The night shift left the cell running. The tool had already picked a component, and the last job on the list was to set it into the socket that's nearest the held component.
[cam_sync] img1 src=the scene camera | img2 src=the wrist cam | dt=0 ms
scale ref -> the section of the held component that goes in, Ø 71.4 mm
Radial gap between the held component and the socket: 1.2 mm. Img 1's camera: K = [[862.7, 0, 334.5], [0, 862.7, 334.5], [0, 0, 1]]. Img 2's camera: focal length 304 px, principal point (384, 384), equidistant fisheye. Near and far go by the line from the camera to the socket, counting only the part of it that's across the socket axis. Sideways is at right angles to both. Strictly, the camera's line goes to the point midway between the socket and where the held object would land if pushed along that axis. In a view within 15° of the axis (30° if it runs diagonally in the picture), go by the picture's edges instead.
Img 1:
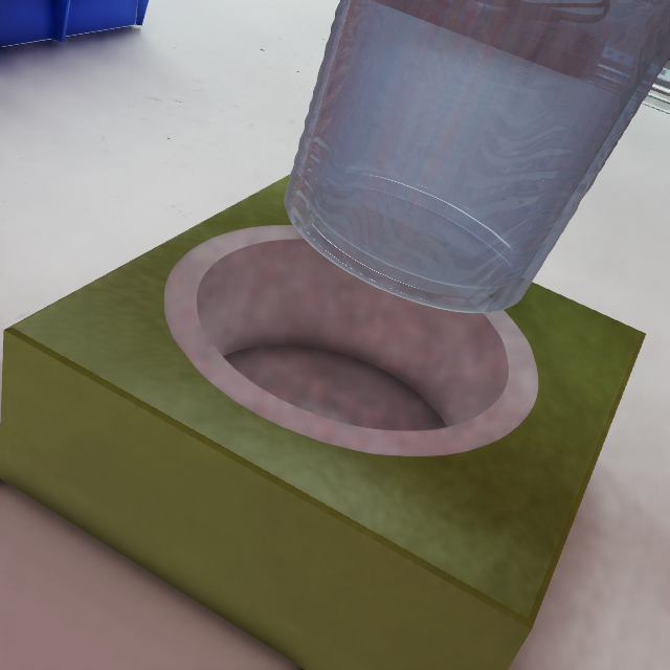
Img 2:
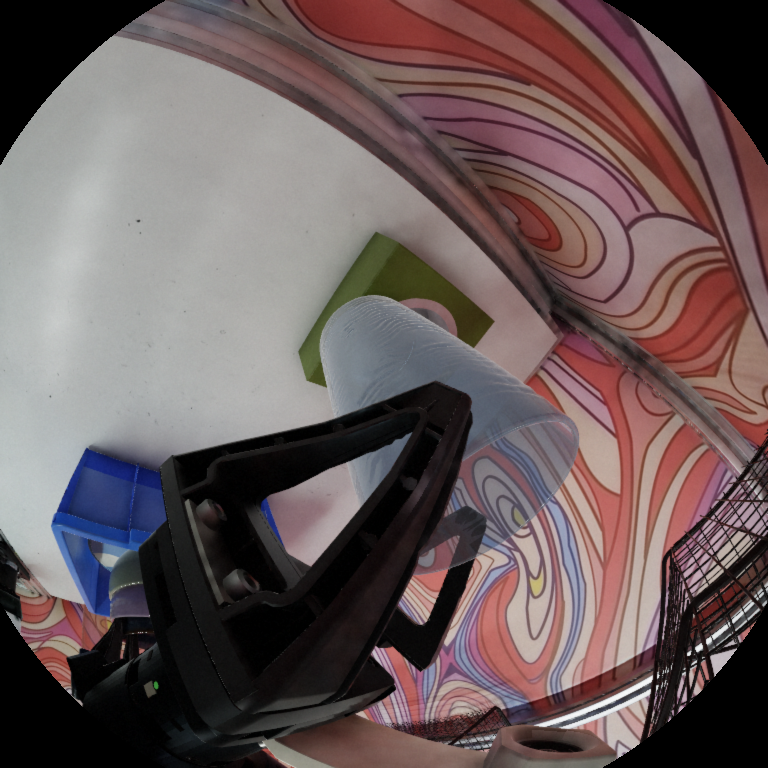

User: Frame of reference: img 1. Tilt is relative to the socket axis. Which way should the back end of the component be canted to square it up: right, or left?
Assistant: It should be canted left.

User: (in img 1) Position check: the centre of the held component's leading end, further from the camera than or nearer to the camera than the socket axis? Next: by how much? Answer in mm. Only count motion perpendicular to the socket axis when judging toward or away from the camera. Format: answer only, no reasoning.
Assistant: 36.5 mm further

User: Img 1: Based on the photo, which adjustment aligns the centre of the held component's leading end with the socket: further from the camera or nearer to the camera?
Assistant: nearer

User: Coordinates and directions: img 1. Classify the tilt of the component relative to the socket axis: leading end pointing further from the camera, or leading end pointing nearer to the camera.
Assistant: nearer

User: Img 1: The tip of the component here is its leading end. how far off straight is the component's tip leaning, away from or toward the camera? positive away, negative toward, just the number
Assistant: -4.7°
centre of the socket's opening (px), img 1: (356, 322)
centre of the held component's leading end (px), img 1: (404, 243)
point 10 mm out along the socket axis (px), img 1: (367, 286)
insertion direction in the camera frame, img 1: [-0.24, 0.80, 0.55]
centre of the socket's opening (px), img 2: (407, 352)
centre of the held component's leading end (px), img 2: (369, 343)
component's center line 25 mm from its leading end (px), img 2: (380, 359)
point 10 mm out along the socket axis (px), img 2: (413, 359)
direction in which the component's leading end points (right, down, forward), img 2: [-0.33, -0.51, 0.80]
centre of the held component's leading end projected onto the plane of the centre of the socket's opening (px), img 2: (366, 339)
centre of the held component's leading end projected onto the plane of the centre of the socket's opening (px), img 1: (399, 259)
